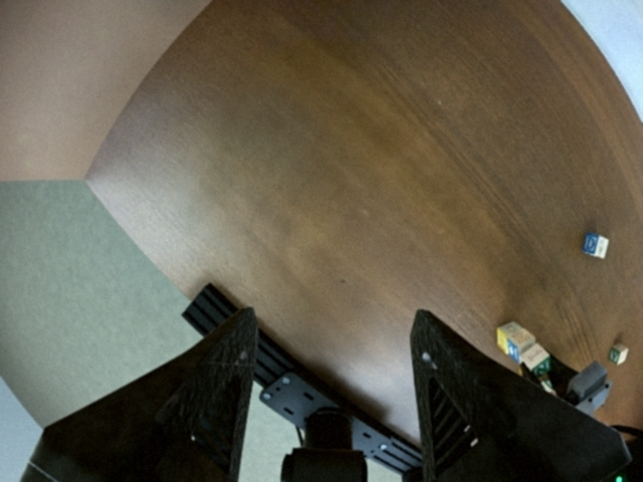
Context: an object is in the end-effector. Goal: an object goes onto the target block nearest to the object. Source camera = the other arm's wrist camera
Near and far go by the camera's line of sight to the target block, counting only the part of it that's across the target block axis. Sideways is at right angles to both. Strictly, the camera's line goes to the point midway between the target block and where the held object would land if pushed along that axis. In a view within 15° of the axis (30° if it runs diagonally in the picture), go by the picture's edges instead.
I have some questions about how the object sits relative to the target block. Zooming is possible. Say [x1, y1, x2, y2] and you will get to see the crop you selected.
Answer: [480, 310, 590, 420]
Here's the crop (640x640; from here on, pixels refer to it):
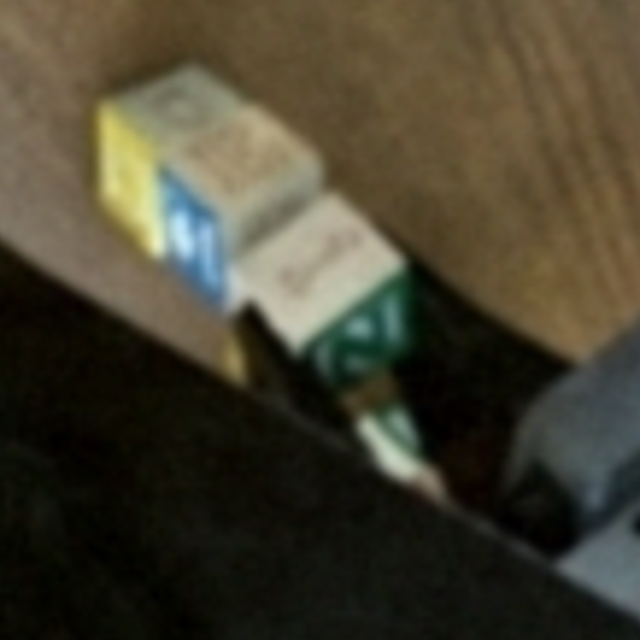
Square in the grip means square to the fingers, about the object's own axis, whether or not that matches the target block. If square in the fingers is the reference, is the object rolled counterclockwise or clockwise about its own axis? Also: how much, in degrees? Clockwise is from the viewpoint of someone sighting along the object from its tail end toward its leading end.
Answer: counterclockwise, 7 deg
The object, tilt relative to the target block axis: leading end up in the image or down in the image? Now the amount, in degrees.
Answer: up, 3 deg
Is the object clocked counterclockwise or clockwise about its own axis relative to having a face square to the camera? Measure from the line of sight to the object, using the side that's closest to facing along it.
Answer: clockwise
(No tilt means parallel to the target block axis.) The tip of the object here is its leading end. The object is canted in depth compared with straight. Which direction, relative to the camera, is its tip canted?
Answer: Toward the camera
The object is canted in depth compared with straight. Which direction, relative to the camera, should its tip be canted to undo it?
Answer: Away from the camera
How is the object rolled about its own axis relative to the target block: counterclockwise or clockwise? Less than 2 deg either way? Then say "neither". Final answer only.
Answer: counterclockwise
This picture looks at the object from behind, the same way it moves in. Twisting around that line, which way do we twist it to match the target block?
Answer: Clockwise.
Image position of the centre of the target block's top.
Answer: [275, 238]
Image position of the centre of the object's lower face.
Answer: [287, 267]
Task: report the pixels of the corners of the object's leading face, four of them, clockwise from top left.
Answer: [225, 264], [333, 186], [345, 269], [242, 344]
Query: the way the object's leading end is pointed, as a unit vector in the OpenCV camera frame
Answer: [-0.01, -0.27, 0.96]
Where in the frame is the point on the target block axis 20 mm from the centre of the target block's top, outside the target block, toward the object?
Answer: [323, 281]
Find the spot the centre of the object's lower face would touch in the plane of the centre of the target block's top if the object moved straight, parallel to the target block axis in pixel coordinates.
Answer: [277, 257]
